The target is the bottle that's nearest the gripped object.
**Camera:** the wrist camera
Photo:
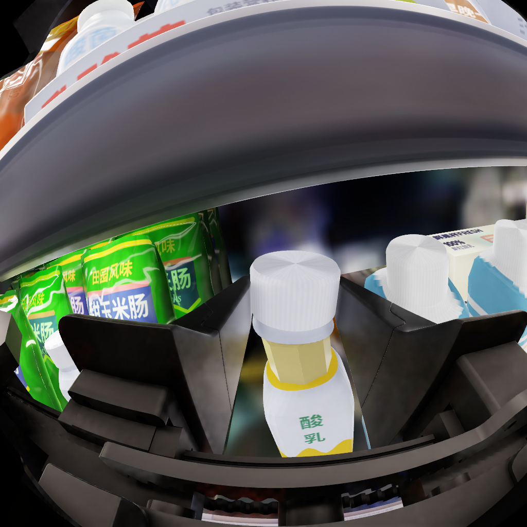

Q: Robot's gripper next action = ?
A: Swing the gripped object's top 12° left and 2° farther from the camera, pivoting on its bottom. Then push it straight on.
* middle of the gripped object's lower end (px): [292, 318]
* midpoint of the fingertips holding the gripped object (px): [288, 287]
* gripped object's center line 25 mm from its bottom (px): [295, 266]
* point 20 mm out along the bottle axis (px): [285, 288]
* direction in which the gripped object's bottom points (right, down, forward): [0.01, 0.93, 0.36]
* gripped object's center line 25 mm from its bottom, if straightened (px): [281, 267]
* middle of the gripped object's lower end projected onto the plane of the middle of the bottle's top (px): [294, 326]
